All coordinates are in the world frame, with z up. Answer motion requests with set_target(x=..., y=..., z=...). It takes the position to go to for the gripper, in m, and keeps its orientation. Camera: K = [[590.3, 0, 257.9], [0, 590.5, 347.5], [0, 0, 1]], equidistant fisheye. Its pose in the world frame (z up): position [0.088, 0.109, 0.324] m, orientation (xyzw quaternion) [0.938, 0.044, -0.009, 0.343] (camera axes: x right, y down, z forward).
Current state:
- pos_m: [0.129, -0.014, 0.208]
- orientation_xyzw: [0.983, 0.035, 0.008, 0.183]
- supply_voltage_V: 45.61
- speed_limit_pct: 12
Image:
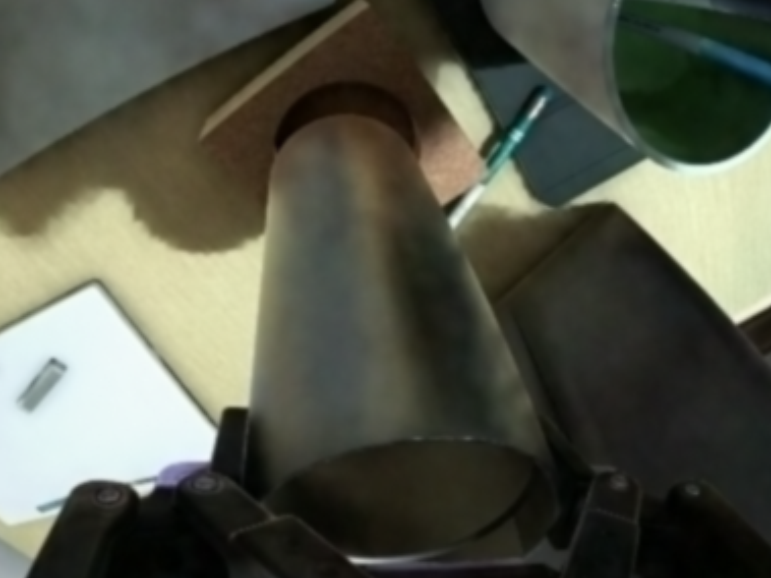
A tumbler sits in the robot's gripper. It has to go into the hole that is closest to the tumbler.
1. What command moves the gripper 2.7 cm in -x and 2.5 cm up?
set_target(x=0.102, y=-0.014, z=0.233)
